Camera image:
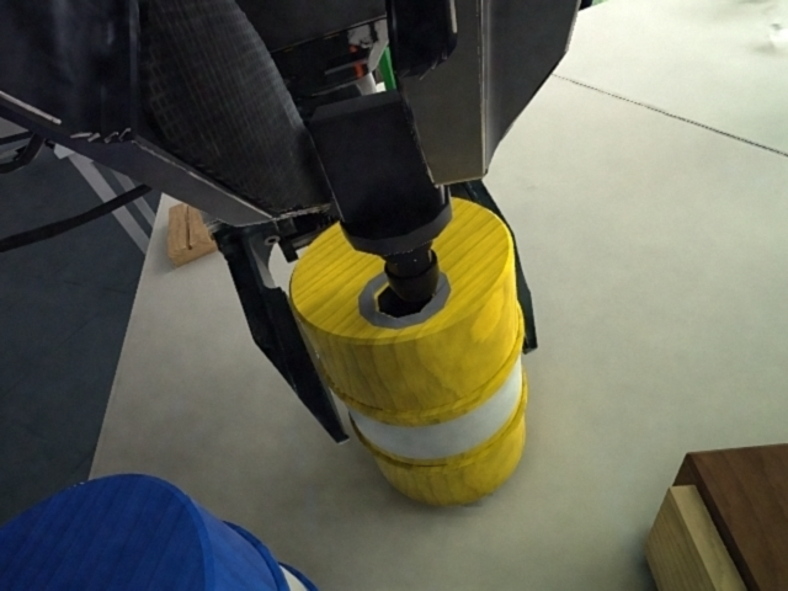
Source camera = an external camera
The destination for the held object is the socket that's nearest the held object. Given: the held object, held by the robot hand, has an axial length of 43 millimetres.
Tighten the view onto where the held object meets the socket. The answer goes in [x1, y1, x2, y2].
[330, 90, 650, 410]
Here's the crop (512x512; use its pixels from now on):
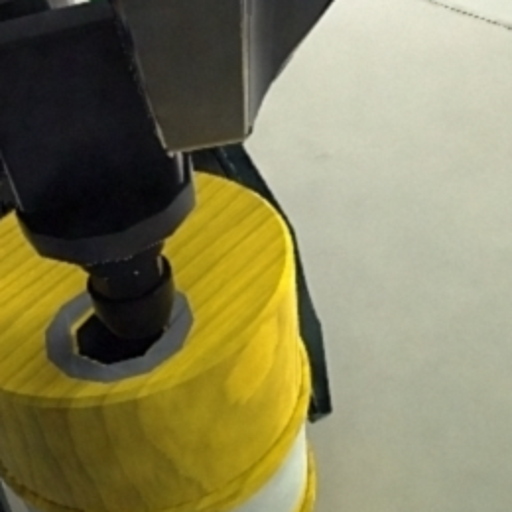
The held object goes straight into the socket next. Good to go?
Not yet. Shift the held object 4 mm left and 1 mm away from the camera. Then slide it straight in.
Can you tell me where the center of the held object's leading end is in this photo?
(140, 316)
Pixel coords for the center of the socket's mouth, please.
(117, 326)
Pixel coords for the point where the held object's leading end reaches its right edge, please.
(174, 306)
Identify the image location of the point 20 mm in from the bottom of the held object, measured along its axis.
(107, 202)
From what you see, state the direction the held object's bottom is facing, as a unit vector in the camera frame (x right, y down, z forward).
[0.24, 0.70, 0.67]
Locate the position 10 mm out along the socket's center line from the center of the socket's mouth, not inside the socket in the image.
(101, 274)
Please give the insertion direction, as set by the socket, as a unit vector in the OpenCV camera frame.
[0.24, 0.72, 0.65]
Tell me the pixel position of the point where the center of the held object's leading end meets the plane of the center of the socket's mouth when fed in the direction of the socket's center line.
(141, 323)
